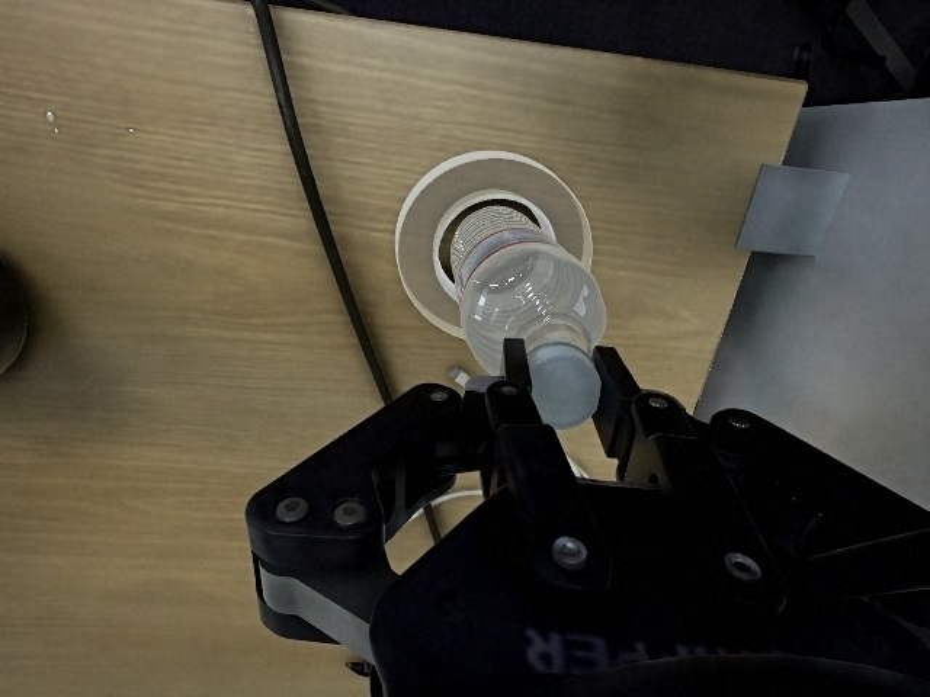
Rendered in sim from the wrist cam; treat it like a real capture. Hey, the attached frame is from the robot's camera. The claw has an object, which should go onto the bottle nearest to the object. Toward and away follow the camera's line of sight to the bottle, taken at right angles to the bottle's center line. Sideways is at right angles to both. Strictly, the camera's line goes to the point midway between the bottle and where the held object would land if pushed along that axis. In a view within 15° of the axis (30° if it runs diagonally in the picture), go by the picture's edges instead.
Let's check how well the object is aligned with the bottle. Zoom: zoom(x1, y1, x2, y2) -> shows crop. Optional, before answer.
zoom(510, 300, 670, 460)
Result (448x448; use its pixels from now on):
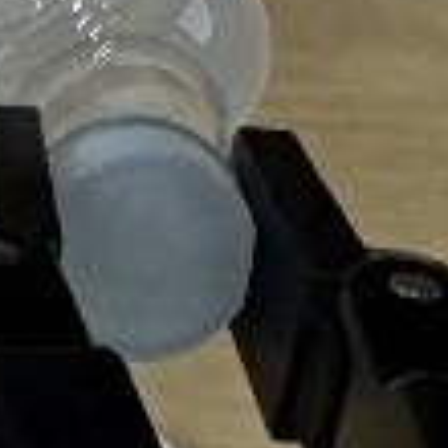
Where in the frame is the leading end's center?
(127, 226)
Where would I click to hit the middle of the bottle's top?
(136, 178)
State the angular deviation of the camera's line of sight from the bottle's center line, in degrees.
30°
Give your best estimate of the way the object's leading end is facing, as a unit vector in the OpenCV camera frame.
[0.03, -0.26, 0.97]
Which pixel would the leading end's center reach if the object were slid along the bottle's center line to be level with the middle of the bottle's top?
(116, 206)
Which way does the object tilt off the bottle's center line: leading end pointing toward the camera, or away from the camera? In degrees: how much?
away, 10°
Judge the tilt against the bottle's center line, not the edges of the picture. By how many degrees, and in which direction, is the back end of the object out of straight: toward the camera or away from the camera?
10°, toward the camera
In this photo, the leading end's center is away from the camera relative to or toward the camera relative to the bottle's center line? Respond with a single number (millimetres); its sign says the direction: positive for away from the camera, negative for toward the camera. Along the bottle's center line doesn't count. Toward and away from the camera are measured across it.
2.4
